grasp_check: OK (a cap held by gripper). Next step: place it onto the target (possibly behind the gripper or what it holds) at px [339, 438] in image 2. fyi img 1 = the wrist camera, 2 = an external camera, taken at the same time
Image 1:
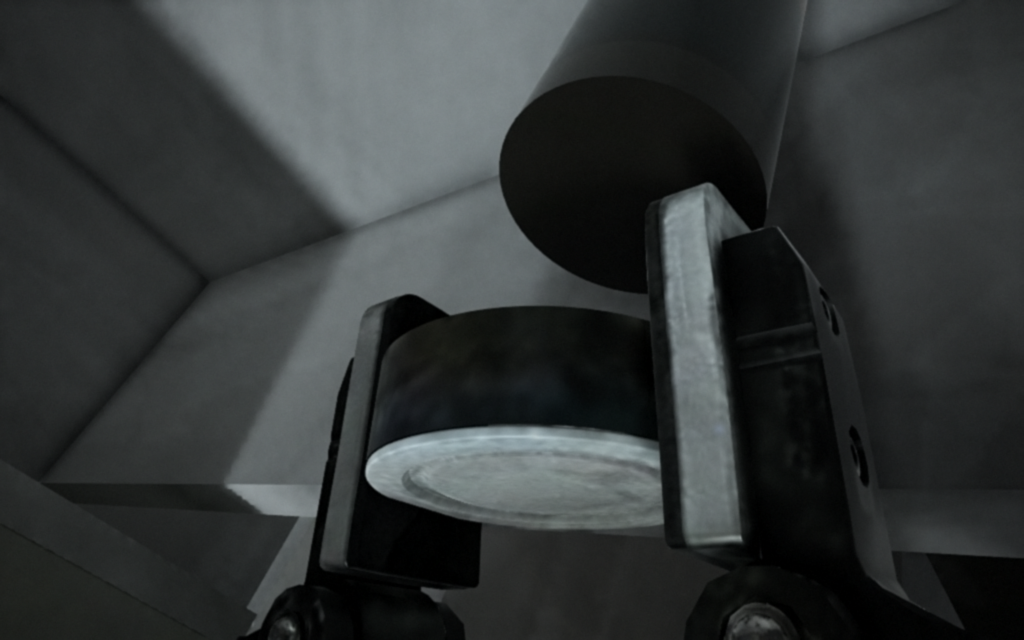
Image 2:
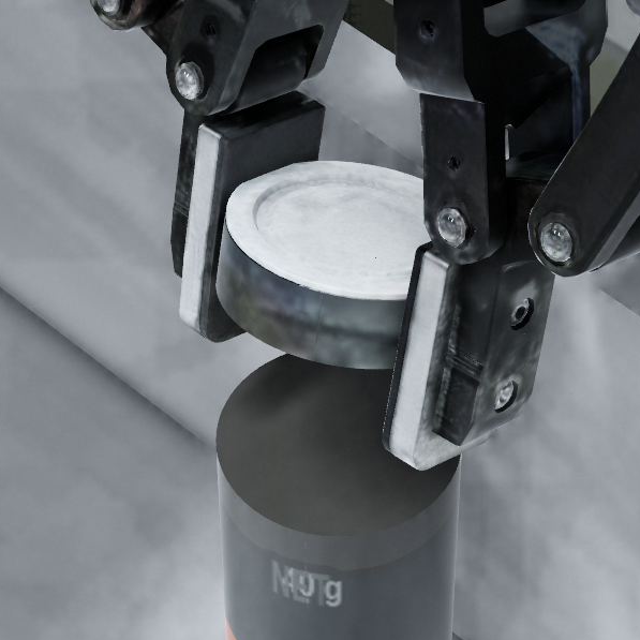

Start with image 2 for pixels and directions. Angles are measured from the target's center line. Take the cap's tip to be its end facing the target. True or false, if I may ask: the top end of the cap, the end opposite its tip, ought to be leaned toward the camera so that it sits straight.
True
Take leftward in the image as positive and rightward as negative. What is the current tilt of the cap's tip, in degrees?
8°
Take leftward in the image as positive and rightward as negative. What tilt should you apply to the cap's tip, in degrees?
-8°
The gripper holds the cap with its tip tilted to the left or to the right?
The tip is tilted to the left.
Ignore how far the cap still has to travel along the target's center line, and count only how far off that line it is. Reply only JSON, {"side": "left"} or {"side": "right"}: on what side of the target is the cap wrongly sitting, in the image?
{"side": "right"}
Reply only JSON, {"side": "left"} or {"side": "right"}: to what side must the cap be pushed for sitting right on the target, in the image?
{"side": "left"}
